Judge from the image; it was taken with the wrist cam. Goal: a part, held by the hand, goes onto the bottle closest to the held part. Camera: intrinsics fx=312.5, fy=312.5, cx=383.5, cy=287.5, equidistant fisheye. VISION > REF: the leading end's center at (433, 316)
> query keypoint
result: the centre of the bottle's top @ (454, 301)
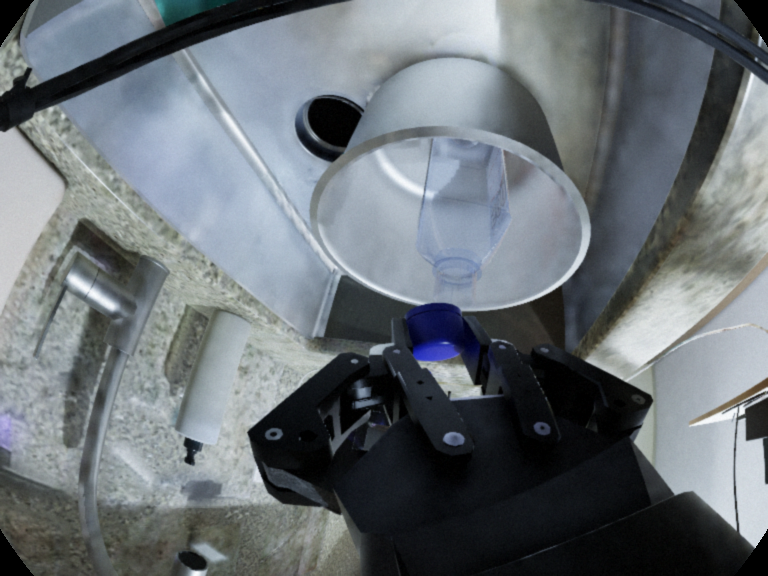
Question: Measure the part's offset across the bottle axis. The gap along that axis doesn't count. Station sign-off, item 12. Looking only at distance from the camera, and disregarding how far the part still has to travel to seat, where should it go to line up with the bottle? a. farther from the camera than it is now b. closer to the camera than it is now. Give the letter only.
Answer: a
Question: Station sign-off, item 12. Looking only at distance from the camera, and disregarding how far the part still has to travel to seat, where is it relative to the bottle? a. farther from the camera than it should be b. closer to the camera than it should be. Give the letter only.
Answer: b
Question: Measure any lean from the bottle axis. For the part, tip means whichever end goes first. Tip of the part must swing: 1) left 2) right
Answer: 2
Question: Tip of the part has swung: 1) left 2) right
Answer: 1
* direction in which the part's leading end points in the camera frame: [-0.03, -0.86, 0.51]
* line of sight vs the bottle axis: 63°
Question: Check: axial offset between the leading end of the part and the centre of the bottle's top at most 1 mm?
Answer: no
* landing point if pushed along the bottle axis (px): (436, 290)
